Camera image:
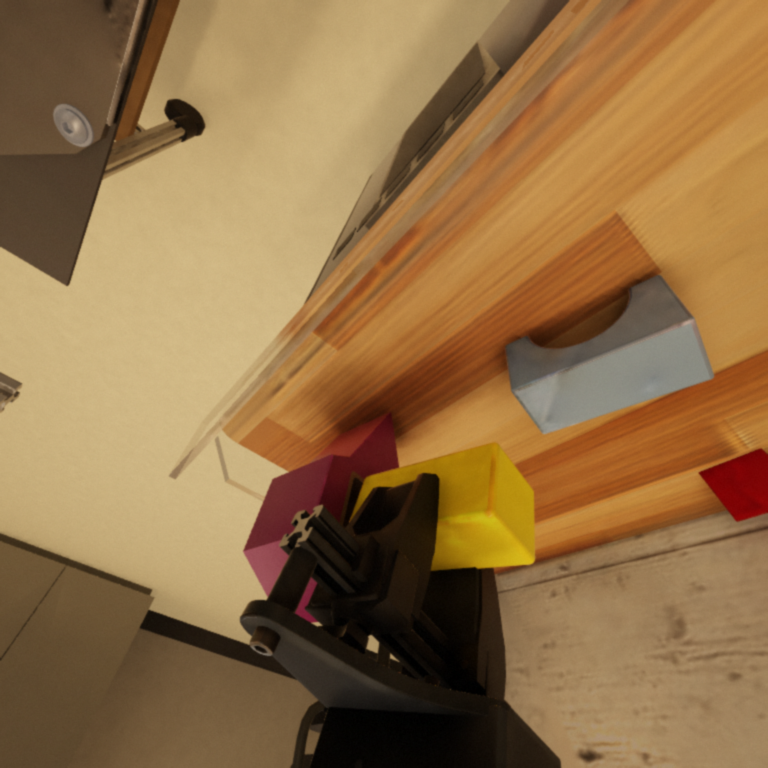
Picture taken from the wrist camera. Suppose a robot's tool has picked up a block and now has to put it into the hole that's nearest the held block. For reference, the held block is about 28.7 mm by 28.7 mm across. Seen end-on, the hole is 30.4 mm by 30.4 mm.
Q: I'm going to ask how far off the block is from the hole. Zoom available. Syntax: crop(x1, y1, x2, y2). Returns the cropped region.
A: crop(240, 340, 550, 650)
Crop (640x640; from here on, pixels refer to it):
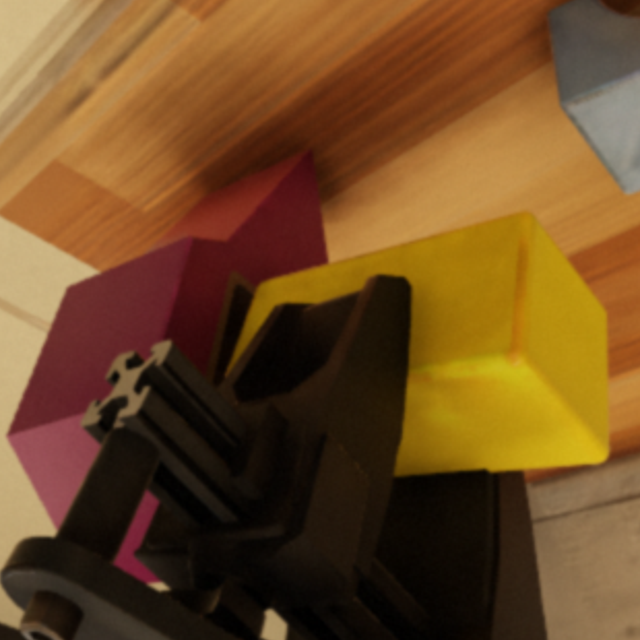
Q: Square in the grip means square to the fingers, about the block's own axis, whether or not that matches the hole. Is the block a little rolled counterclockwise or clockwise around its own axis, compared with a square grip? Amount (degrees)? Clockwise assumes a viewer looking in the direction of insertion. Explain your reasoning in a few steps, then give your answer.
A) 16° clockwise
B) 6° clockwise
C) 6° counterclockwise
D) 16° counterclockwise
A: Across its leading end, its midline runs from (258, 451) to (298, 321)
Square in the fingers, that would run from (254, 446) to (302, 325)
So it's rolled about 6° counterclockwise
So: C
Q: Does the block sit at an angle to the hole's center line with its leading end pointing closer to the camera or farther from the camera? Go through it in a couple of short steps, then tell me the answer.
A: Leading end at (279, 382)
50 mm back along its center line: (510, 341)
If it were straight, that would be at (510, 318)
The difference has a component of 6.1 px closer to the camera
At about 2.32 px/mm, that's 6.1 / 2.32 = 2.6 mm
Its rear end leans asin(2.6 / 50) = 3° that way, so its leading end points farther from the camera
So: Farther
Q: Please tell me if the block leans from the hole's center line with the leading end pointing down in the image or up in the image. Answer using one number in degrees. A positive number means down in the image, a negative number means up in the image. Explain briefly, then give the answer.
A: Leading end at (279, 382)
50 mm back along its center line: (510, 341)
If it were straight, that would be at (510, 318)
The difference has a component of 22.4 px down in the image
At about 6.43 px/mm, that's 22.4 / 6.43 = 3.5 mm
Its rear end leans asin(3.5 / 50) = 4° that way, so its leading end points up in the image
So: -4
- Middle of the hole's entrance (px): (270, 385)
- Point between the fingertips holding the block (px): (401, 365)
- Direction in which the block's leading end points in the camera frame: [-0.76, 0.33, 0.56]
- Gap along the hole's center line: 2.3 mm
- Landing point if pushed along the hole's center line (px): (270, 384)
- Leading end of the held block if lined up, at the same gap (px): (279, 383)
